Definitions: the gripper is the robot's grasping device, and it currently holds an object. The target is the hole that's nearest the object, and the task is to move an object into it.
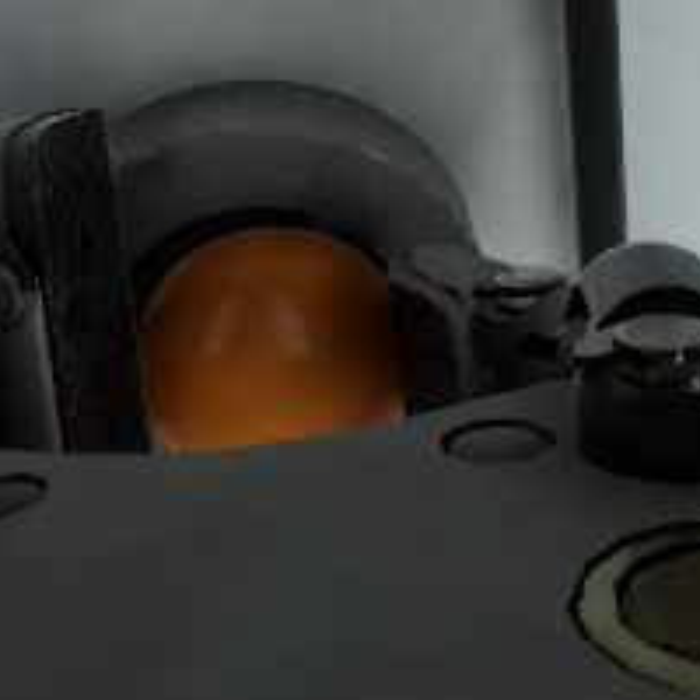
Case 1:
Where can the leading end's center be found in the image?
(272, 335)
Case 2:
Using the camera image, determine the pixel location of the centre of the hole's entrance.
(257, 332)
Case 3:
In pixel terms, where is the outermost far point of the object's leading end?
(279, 438)
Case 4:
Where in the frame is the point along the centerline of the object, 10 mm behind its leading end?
(278, 397)
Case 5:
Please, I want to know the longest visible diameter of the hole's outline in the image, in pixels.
300 px
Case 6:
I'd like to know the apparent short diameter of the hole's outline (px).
239 px
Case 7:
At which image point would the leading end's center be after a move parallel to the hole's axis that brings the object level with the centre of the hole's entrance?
(271, 320)
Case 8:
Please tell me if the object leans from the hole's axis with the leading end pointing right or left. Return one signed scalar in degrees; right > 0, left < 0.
0
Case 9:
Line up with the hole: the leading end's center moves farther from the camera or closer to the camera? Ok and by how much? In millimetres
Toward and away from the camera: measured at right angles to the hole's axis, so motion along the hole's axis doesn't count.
farther, 1.6 mm
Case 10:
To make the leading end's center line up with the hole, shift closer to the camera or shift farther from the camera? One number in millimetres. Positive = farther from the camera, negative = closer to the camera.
1.6
